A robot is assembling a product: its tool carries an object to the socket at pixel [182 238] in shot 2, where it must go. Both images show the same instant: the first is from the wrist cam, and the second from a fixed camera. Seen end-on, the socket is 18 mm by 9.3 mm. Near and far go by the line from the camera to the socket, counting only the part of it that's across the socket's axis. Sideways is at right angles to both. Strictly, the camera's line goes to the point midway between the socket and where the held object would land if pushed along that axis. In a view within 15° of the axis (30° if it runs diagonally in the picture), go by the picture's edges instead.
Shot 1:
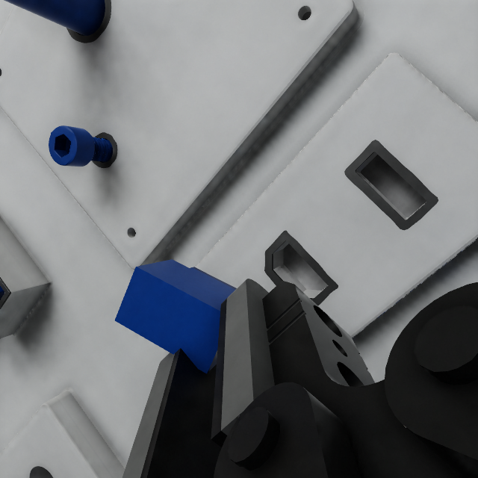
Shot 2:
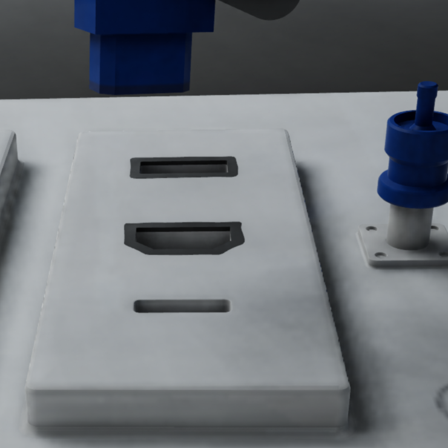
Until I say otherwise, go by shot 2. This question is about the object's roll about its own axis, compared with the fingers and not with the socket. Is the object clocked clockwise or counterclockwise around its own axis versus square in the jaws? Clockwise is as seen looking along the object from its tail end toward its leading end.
counterclockwise

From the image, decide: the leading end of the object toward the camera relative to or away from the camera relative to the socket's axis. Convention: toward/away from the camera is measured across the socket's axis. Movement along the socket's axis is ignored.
toward

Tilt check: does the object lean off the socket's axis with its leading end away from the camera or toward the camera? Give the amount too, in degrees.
toward, 9 deg

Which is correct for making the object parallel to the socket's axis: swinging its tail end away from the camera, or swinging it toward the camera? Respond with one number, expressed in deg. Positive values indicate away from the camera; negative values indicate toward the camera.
-9

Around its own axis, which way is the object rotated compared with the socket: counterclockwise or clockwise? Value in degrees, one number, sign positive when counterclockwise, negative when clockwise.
22

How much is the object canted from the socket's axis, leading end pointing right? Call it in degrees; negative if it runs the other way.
-3

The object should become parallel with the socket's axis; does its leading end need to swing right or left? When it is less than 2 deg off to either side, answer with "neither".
right

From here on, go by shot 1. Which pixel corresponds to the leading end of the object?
(216, 295)

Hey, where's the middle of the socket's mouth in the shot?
(294, 273)

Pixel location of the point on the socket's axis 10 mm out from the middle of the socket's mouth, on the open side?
(284, 279)

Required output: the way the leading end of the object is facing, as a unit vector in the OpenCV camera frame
[0.28, -0.04, 0.96]

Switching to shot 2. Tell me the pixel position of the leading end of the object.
(141, 90)

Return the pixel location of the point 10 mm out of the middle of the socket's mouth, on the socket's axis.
(182, 189)

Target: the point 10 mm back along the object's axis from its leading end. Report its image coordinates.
(143, 30)

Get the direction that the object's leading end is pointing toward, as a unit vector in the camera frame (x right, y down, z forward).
[-0.01, 0.92, 0.40]

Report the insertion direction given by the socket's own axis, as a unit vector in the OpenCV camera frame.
[0.04, 0.85, 0.53]

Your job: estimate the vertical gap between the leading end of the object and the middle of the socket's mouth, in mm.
31.5 mm

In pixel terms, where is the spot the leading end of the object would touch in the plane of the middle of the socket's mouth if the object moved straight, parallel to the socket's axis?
(143, 255)

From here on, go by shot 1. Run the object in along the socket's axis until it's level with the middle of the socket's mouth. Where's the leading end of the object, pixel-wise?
(262, 271)
